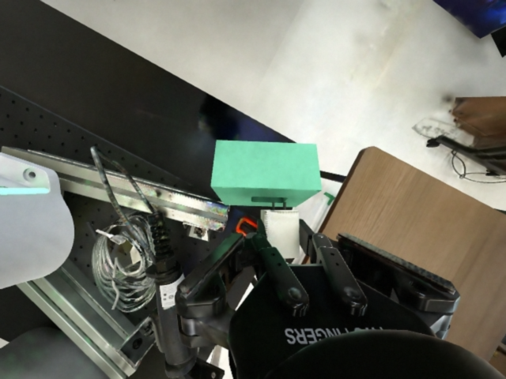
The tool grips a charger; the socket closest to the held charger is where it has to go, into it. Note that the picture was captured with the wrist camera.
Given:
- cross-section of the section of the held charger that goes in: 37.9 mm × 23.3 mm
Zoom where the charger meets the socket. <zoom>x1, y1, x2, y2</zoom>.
<zoom>220, 170, 330, 280</zoom>
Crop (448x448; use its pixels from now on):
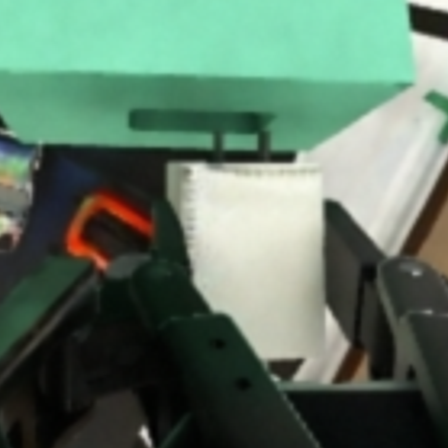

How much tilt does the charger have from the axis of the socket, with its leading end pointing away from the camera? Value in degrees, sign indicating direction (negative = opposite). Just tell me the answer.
-11

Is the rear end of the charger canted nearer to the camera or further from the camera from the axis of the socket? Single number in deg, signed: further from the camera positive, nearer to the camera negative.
11

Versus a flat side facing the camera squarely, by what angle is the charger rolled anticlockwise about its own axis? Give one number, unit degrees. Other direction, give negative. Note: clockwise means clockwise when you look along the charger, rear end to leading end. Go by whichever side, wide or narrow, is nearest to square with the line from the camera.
-18

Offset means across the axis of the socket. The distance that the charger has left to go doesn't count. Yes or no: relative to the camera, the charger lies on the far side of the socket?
No

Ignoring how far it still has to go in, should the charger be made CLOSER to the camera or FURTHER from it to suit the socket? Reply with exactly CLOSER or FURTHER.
FURTHER

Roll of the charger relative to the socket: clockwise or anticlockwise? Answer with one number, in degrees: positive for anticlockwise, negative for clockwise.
-7
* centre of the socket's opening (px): (198, 122)
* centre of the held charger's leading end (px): (241, 130)
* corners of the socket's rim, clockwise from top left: (128, 108), (280, 113), (258, 134), (127, 130)
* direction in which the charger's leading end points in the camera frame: [0.01, -0.99, 0.13]
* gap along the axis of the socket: 5.6 mm
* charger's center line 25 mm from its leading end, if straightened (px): (243, 224)
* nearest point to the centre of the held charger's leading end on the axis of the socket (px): (198, 141)
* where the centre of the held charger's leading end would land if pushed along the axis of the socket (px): (240, 110)
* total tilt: 11 degrees
